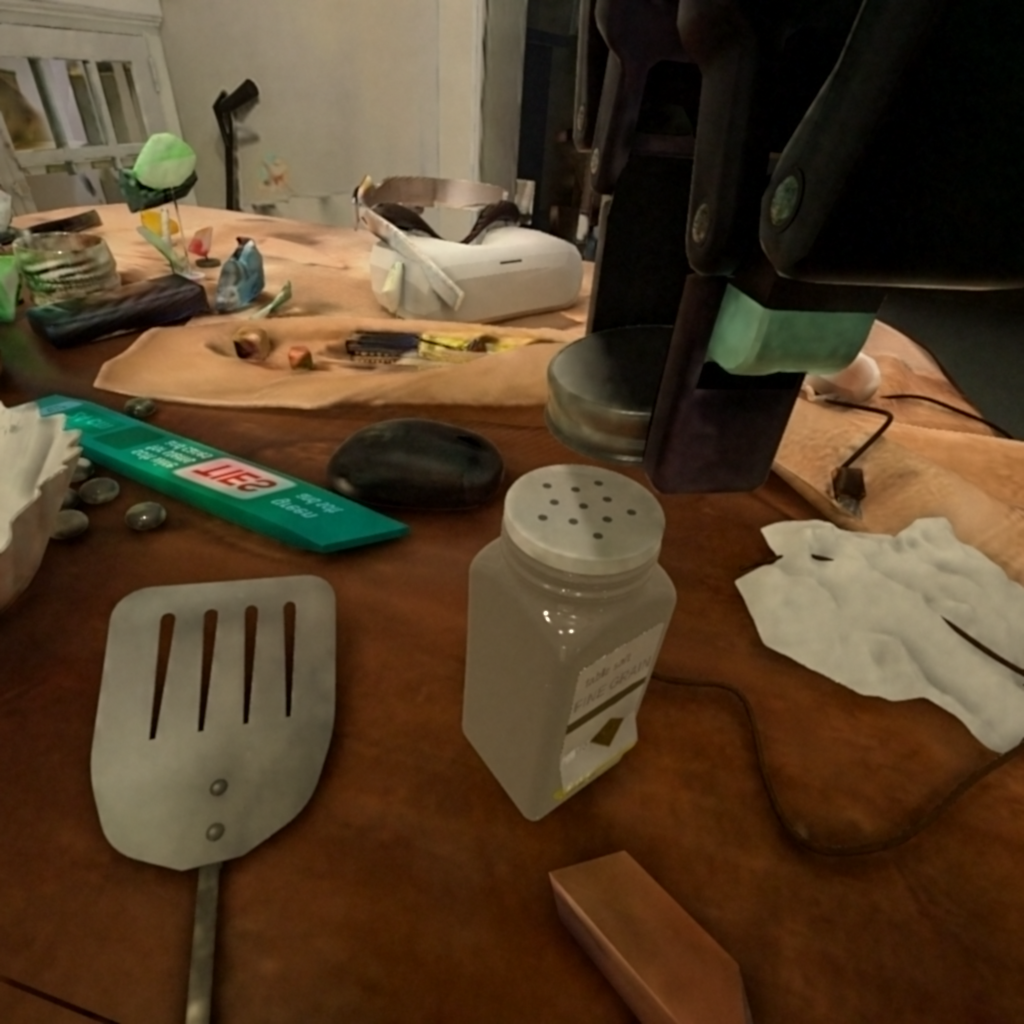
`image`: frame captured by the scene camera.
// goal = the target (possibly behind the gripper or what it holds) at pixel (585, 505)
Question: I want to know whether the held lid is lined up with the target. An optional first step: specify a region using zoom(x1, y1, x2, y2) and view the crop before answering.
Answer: zoom(440, 300, 840, 700)
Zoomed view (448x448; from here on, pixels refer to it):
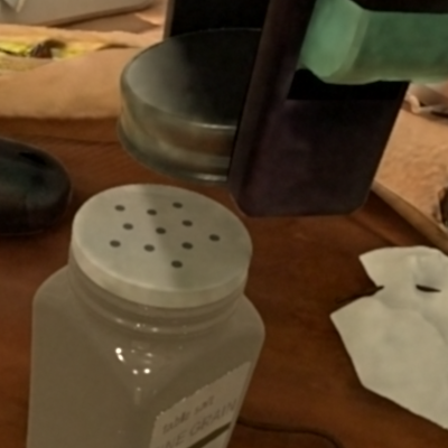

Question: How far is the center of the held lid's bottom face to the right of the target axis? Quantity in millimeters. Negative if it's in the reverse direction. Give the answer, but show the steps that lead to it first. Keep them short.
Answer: Leading end at [233, 125], target at [162, 230]
Gap along the axis ≈ 27.0 mm
Pushed straight on, it lands at [208, 238]
Its miss has a component of 46.1 px to the right
Scale that way ≈ 4.67 px/mm
Offset = 46.1 / 4.67 = 9.9 mm
Answer: +9.9

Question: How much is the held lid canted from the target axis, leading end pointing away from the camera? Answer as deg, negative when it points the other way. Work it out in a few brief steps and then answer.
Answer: Leading end at [233, 125]
10 mm back along its center line: [237, 76]
If it were straight, that would be at [245, 76]
The difference has a component of 1.2 px nearer to the camera
At about 2.08 px/mm, that's 1.2 / 2.08 = 0.6 mm
Its tail end leans asin(0.6 / 10) = 3° that way, so its leading end points further from the camera
Answer: +3

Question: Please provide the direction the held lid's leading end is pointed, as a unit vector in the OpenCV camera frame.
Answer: [0.08, 0.79, 0.61]

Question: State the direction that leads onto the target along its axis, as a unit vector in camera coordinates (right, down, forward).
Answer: [-0.07, 0.80, 0.60]
